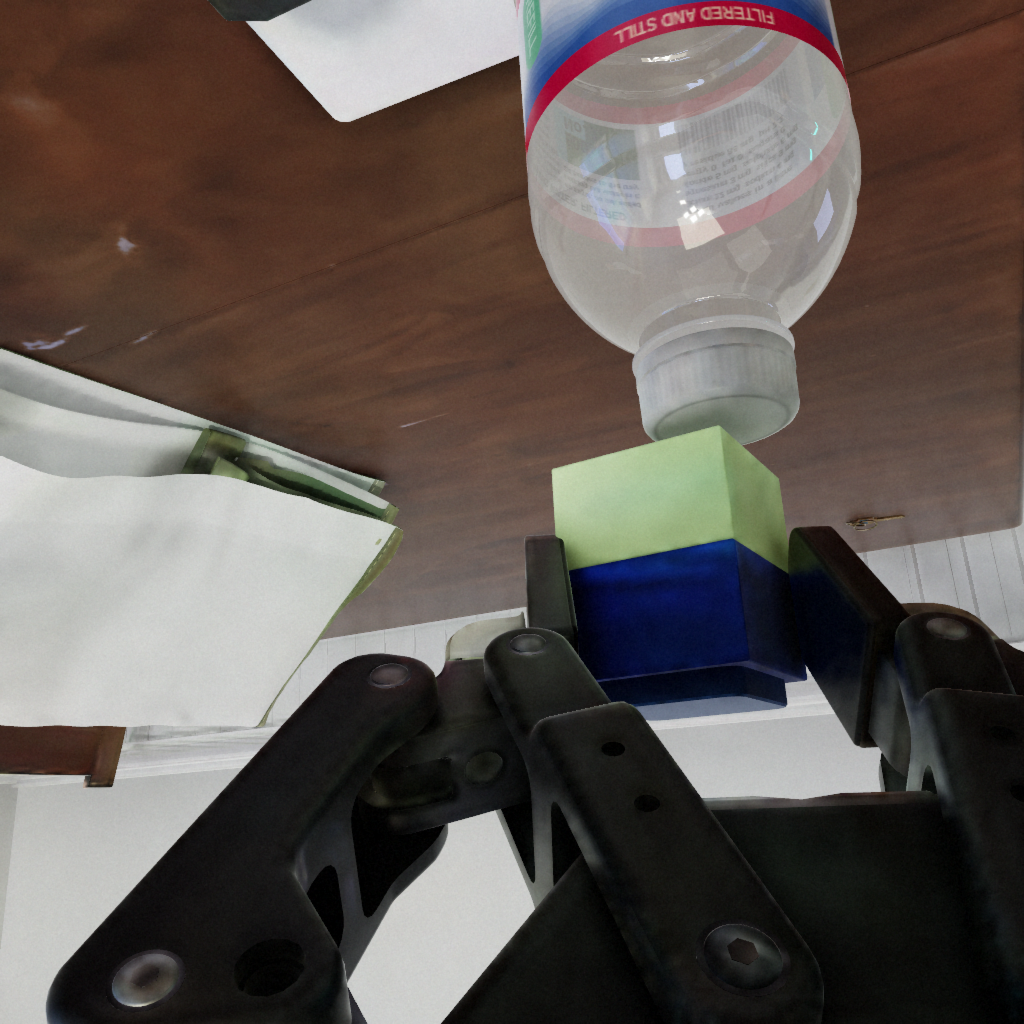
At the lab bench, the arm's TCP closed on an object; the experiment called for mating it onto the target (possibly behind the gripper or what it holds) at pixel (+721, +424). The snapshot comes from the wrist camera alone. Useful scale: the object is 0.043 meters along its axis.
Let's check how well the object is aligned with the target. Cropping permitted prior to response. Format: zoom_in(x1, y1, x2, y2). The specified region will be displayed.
zoom_in(340, 140, 900, 700)
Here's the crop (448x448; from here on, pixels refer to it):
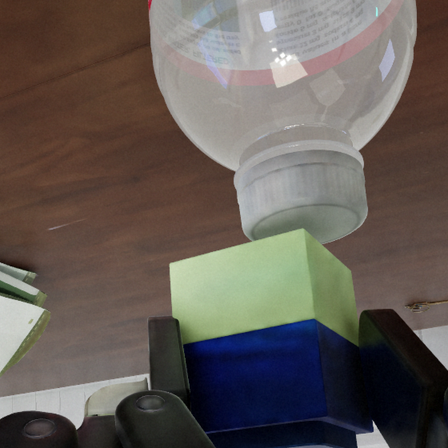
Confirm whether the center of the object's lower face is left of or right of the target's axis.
left
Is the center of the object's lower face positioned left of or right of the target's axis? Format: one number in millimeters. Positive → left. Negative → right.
10
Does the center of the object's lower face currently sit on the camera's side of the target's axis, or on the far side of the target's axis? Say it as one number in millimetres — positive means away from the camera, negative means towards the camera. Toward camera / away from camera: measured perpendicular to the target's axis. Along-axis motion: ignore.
5
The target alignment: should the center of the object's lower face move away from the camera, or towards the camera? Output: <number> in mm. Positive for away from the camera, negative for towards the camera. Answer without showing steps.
-5
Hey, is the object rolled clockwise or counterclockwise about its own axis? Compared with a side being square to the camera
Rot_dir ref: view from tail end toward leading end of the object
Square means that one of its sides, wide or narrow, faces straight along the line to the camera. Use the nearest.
counterclockwise
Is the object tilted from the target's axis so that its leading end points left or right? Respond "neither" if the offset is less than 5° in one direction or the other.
neither
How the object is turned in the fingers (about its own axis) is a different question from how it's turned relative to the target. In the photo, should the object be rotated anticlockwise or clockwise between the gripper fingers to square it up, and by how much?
It should be rotated 32° clockwise between the fingers.
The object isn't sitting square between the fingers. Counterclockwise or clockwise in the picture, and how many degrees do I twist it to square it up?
Clockwise, 32°
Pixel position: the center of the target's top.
x=305, y=227
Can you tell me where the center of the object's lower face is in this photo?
x=262, y=266
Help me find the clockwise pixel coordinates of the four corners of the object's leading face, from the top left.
x=168, y=262, x=303, y=227, x=351, y=270, x=230, y=297
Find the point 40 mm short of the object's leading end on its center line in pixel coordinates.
x=280, y=441
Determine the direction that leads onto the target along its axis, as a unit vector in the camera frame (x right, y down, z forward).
[-0.05, -0.95, 0.31]
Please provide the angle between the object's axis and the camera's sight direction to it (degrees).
70°
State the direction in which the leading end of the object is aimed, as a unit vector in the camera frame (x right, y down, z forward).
[-0.04, -0.95, 0.32]
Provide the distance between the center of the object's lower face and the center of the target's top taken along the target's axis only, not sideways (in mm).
6 mm
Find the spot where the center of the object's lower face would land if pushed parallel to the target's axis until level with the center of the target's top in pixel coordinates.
x=259, y=242
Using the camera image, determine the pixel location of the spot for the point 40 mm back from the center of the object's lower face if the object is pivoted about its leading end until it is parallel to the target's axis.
x=282, y=441
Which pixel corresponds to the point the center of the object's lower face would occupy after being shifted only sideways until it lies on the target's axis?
x=308, y=252
